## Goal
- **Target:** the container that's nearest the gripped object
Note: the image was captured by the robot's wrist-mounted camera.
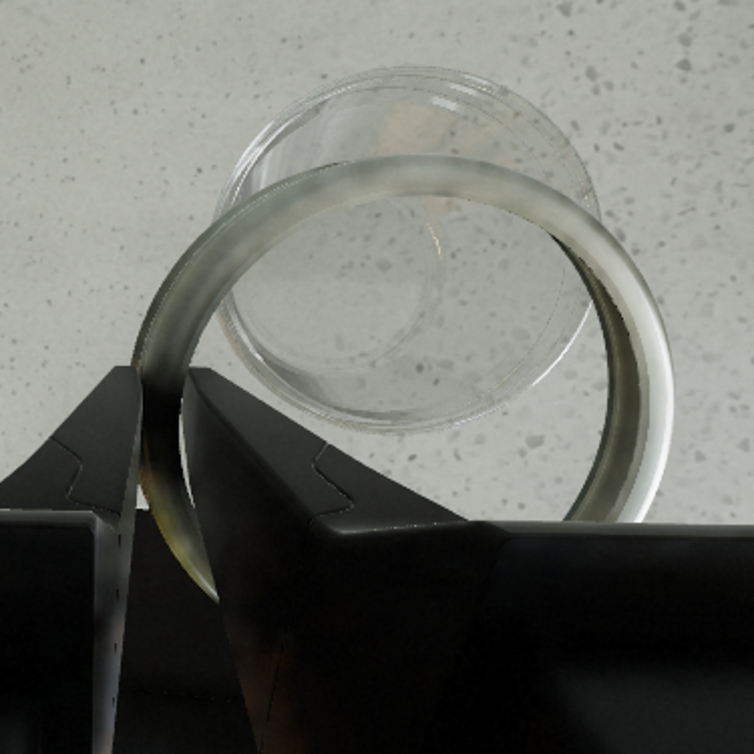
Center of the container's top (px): (401, 251)
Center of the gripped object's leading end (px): (366, 406)
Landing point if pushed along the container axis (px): (330, 391)
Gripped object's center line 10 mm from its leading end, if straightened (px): (384, 414)
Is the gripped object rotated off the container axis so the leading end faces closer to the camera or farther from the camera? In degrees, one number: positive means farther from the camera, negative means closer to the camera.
-7.2
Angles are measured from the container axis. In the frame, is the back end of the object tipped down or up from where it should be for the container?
down
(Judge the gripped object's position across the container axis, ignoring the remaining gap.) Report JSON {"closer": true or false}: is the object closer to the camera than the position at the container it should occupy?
{"closer": true}
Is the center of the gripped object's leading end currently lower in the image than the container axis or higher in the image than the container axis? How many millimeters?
31.5 mm lower
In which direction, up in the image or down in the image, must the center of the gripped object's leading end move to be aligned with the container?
Up
